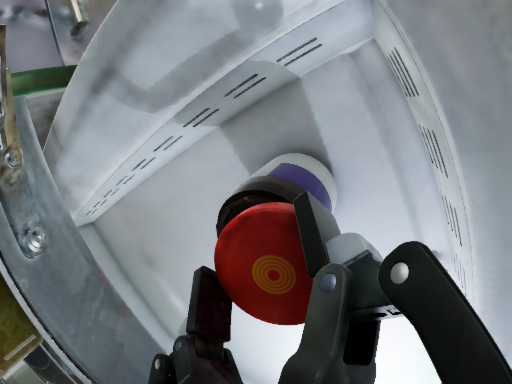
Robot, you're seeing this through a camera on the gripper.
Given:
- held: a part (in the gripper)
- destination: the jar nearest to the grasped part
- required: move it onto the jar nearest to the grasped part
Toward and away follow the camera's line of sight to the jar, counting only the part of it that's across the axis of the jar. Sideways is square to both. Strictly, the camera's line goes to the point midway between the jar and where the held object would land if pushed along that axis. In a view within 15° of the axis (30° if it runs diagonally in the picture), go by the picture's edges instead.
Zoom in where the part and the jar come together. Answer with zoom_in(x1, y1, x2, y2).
zoom_in(110, 84, 410, 384)
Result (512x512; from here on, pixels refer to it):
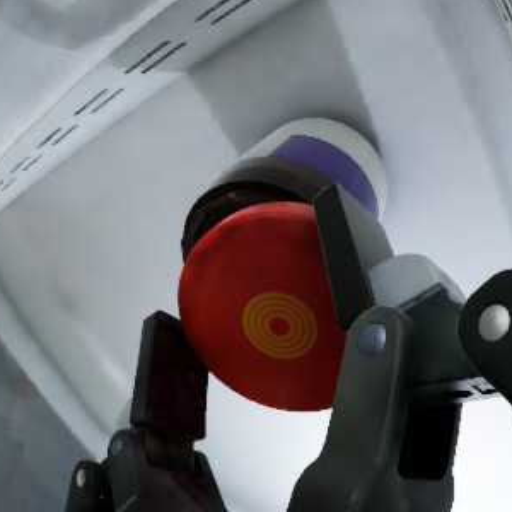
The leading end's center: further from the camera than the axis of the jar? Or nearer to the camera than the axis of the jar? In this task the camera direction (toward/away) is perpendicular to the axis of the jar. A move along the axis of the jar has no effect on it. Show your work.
Leading end at [290, 307], jar at [252, 276]
Gap along the axis ≈ 15.9 mm
Pushed straight on, it lands at [306, 278]
Its miss has a component of 28.1 px nearer to the camera
Scale that way ≈ 2.33 px/mm
Offset = 28.1 / 2.33 = 12.1 mm
Final answer: nearer
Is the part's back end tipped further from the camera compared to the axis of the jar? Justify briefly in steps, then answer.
Leading end at [290, 307]
10 mm back along its center line: [280, 324]
If it were straight, that would be at [278, 329]
The difference has a component of 4.4 px nearer to the camera
At about 2.58 px/mm, that's 4.4 / 2.58 = 1.7 mm
Its back end leans asin(1.7 / 10) = 10° that way, so its leading end points further from the camera
Final answer: no
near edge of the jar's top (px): [288, 214]
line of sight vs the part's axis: 33°
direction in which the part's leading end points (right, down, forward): [0.36, -0.21, 0.91]
